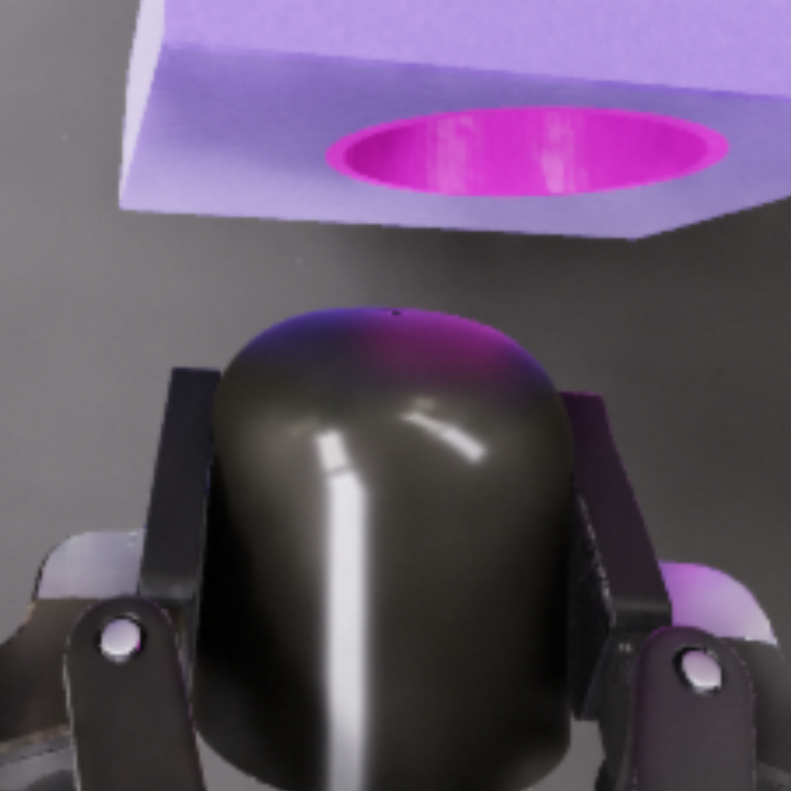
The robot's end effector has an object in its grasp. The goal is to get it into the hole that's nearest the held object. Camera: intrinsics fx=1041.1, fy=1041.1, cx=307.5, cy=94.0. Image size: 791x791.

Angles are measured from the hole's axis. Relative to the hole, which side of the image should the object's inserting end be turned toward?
Left
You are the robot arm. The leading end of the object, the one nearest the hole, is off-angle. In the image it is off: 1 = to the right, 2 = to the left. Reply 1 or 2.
1
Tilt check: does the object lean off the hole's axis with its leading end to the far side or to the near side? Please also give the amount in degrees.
11° to the near side
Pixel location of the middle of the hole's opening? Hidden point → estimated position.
(519, 159)
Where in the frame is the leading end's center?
(391, 311)
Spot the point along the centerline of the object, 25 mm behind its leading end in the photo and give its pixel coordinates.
(384, 492)
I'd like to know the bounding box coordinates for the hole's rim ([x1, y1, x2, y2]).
[343, 112, 708, 193]
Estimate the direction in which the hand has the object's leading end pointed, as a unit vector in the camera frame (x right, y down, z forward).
[0.05, -0.99, 0.09]
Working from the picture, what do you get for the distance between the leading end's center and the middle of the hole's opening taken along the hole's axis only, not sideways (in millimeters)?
22.4
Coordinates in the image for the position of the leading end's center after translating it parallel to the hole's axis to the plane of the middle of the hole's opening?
(391, 158)
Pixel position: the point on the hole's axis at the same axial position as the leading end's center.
(525, 313)
